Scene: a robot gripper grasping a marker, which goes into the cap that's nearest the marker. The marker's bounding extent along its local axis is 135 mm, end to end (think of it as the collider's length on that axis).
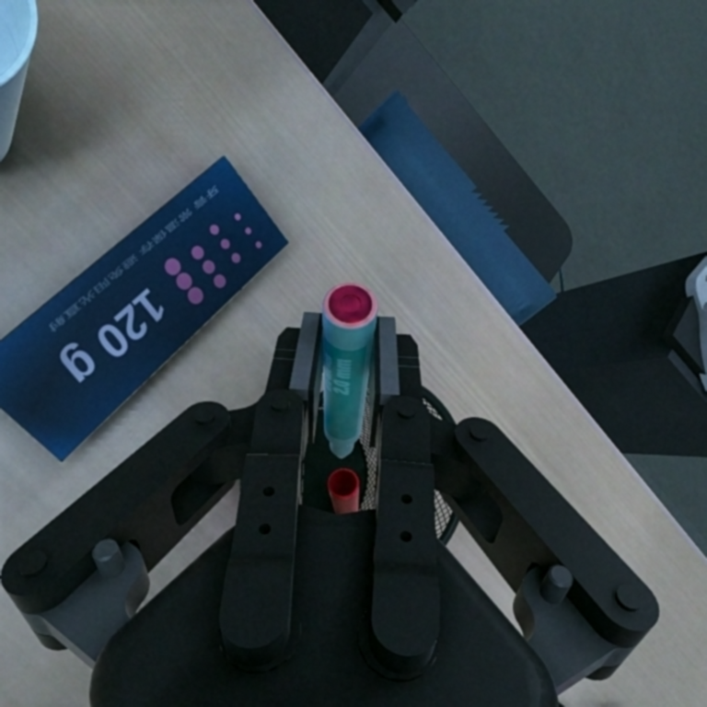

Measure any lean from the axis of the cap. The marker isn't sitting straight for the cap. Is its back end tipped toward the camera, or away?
Toward

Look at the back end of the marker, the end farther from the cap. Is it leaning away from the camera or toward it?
Toward it

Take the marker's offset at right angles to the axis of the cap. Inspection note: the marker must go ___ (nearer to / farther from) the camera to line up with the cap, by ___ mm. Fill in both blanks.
Nearer to, 2.4 mm

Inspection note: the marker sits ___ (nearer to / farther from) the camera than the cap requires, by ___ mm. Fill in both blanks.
Farther from, 2.4 mm

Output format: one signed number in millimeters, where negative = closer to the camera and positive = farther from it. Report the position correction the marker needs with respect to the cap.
-2.4

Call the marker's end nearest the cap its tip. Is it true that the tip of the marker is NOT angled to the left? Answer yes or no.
no

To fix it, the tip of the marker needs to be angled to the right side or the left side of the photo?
It needs to be angled to the right side.
